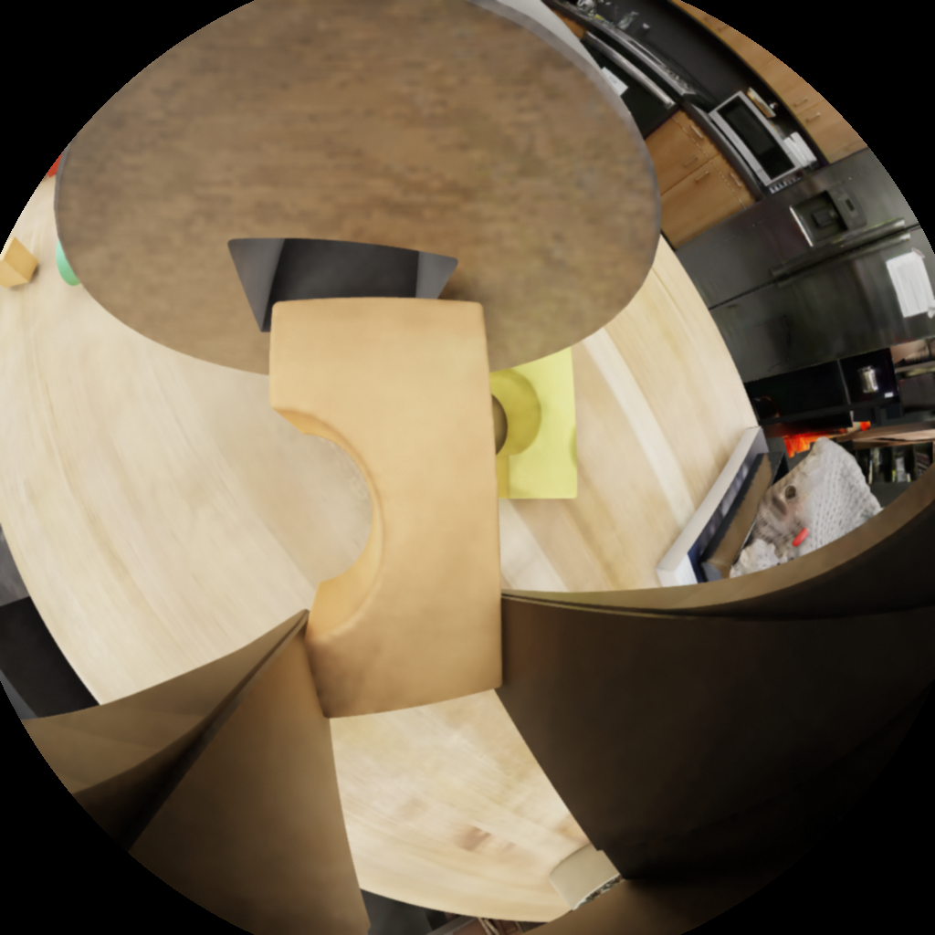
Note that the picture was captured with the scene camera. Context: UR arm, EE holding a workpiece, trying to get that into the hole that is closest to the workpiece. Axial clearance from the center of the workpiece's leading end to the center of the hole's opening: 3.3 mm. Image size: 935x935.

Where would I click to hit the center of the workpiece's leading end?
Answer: [374, 330]
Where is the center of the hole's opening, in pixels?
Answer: [338, 297]
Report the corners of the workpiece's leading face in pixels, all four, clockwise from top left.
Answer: [271, 299], [485, 300], [438, 353], [298, 357]
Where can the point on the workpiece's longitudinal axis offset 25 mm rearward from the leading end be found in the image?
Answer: [377, 443]
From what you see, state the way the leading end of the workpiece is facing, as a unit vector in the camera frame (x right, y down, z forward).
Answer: [-0.06, -1.00, -0.03]
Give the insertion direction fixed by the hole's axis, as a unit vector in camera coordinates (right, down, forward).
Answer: [0.00, -1.00, 0.07]
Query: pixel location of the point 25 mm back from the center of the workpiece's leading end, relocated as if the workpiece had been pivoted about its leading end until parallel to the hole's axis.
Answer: [366, 442]
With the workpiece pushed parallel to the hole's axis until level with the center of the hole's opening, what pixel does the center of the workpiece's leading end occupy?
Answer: [375, 317]
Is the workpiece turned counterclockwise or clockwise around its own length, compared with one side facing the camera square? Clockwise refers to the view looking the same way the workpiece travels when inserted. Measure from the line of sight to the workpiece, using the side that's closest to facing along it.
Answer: Clockwise
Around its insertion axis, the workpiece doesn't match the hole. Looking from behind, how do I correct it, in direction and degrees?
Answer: Clockwise by 2°
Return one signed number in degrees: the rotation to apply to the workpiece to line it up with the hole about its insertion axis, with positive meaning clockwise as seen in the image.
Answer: 2
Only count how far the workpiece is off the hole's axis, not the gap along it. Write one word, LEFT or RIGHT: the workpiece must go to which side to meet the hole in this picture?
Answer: LEFT
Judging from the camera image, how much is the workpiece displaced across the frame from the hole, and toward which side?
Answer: 8.5 mm toward the right
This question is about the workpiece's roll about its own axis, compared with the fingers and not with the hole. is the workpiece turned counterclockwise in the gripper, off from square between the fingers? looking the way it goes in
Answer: yes
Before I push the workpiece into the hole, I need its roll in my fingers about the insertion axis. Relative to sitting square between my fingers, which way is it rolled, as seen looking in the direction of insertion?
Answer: Counterclockwise
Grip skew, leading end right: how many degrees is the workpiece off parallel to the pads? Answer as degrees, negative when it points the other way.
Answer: 0
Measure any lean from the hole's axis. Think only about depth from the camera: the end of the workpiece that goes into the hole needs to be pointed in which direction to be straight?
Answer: Away from the camera
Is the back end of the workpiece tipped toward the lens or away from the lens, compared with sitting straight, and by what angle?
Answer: Away from the lens, 5°
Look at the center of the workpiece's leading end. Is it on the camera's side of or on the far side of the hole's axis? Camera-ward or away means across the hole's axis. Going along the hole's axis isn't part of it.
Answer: Far side
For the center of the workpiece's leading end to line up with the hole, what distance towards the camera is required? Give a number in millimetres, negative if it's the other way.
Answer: 7.3
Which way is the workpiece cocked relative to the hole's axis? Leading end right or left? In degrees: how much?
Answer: 6 degrees left
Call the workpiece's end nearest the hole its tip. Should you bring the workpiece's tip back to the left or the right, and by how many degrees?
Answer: The right, 6°
